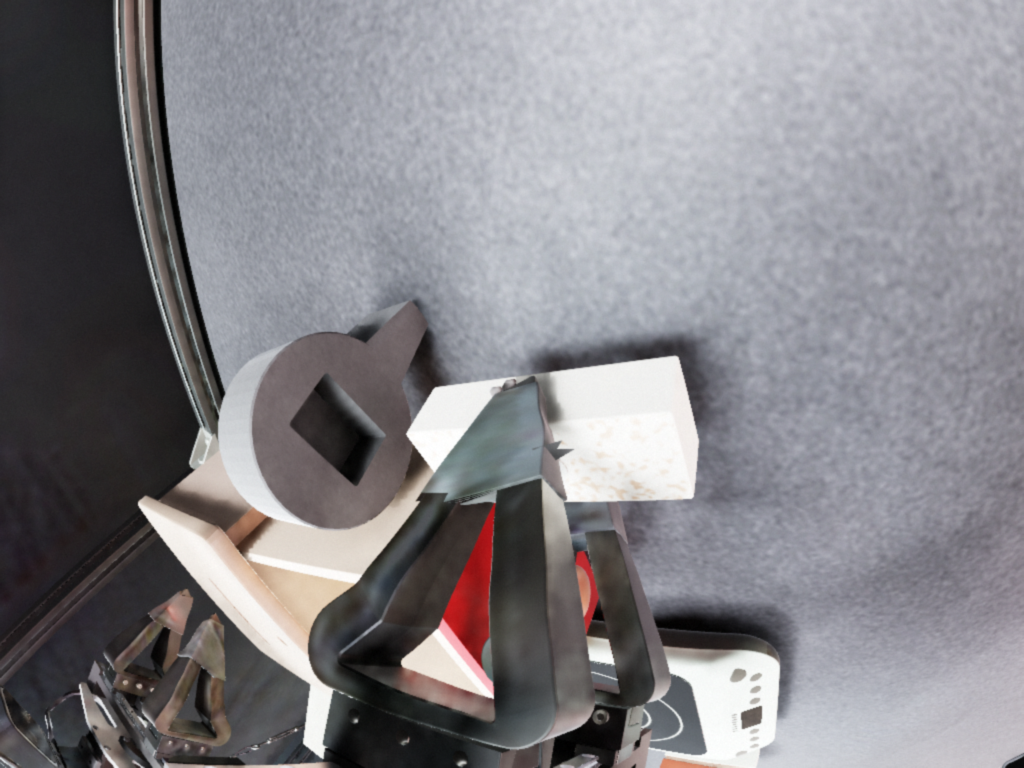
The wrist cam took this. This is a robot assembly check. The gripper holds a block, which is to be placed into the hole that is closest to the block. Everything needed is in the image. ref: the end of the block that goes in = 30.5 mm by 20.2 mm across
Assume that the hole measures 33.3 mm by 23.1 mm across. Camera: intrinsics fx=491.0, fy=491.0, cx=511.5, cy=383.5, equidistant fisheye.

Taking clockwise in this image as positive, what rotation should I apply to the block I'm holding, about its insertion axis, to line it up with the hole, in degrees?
-5°

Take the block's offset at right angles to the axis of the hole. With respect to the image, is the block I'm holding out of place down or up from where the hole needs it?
down

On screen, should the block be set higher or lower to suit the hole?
higher

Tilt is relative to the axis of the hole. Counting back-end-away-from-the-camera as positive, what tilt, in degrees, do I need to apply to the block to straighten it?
-6 degrees

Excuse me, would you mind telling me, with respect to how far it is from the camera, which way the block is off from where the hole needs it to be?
Too far from the camera

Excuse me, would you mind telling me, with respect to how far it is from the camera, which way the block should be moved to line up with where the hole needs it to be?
Nearer the camera

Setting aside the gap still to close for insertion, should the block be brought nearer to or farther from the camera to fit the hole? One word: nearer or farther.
nearer

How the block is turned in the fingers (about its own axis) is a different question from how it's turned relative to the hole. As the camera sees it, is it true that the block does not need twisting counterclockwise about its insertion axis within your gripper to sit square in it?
No

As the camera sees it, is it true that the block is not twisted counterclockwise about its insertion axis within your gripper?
Yes
